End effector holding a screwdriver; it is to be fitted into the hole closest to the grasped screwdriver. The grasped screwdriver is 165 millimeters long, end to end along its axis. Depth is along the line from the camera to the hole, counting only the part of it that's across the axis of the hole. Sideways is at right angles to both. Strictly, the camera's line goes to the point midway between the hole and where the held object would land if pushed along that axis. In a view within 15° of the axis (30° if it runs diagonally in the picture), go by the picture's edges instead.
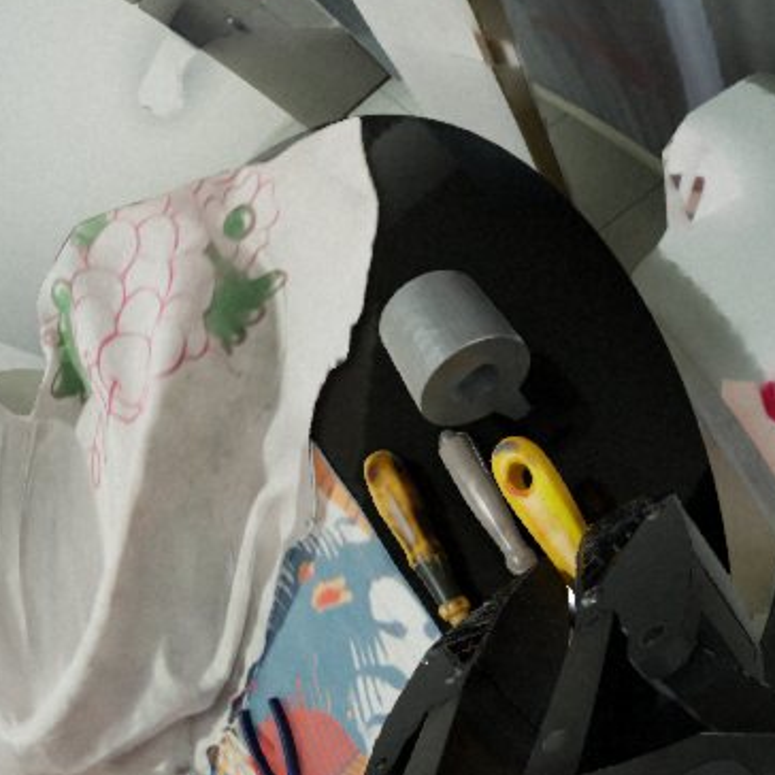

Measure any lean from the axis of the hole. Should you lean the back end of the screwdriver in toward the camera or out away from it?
toward
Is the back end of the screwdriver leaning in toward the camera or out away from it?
away
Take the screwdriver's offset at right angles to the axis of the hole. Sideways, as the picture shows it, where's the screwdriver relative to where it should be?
Too far left
